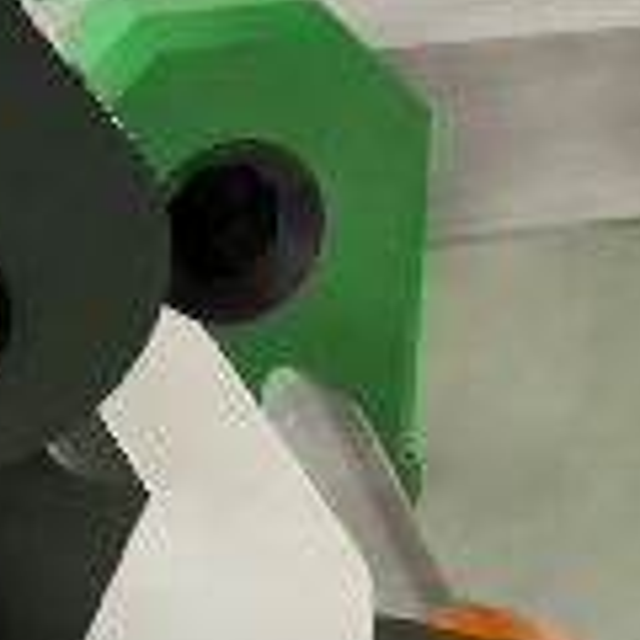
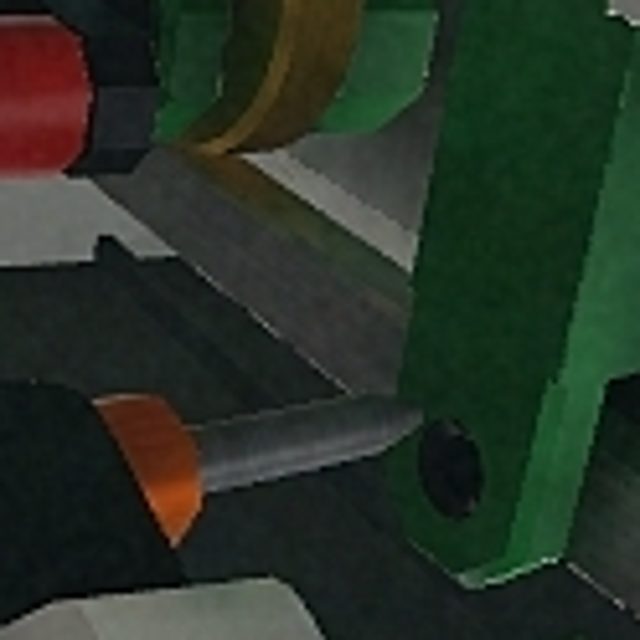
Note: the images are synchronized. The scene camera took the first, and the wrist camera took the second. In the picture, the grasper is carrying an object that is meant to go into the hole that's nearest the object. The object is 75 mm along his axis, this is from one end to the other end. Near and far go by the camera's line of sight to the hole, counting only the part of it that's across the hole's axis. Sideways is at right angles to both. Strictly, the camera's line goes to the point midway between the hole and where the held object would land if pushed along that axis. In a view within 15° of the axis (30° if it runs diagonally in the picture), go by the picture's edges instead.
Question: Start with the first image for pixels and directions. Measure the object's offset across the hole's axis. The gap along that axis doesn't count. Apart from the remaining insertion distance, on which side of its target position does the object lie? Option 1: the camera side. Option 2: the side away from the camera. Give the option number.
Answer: 2
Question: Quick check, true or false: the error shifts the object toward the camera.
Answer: False
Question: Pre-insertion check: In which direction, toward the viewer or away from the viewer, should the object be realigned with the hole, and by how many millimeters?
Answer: Toward the viewer, 5.8 mm
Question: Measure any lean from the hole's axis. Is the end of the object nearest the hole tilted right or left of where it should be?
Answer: right
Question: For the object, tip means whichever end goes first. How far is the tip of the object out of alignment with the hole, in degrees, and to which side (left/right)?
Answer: 9 degrees, right
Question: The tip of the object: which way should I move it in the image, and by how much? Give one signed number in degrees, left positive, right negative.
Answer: 9°
